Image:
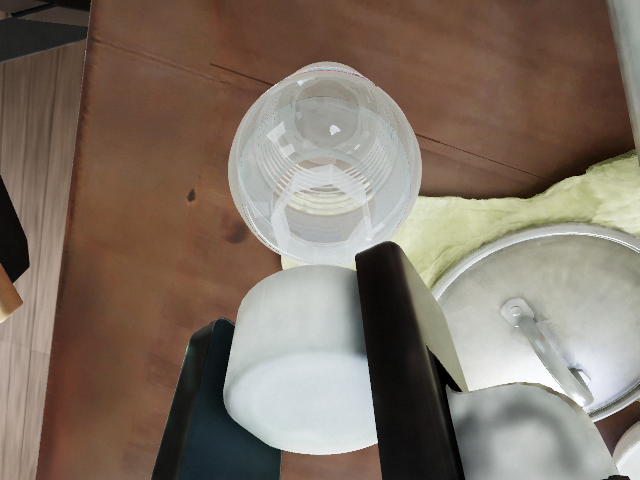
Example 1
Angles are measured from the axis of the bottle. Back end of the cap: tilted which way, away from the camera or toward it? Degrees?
Away from the camera, 13°
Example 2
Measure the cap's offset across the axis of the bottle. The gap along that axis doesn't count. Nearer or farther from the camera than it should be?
farther
